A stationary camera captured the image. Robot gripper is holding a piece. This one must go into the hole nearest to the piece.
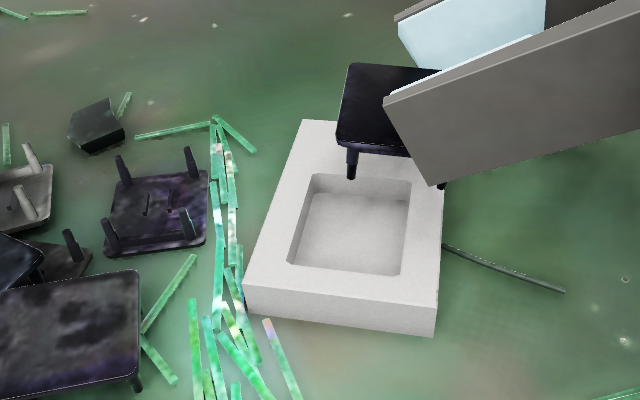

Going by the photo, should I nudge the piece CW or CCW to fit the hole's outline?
Nudge it 3° CW.
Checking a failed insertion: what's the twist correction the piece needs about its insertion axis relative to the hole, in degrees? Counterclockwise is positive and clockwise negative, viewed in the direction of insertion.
-3°
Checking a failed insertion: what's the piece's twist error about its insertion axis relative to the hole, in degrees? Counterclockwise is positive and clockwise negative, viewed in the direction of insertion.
3°
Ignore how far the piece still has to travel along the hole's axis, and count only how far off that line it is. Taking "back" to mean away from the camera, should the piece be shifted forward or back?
forward
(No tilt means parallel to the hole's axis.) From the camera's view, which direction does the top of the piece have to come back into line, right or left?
Left
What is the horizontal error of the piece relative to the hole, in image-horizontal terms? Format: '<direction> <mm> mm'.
right 15.6 mm
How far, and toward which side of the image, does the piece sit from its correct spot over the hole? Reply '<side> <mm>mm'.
right 15.6mm
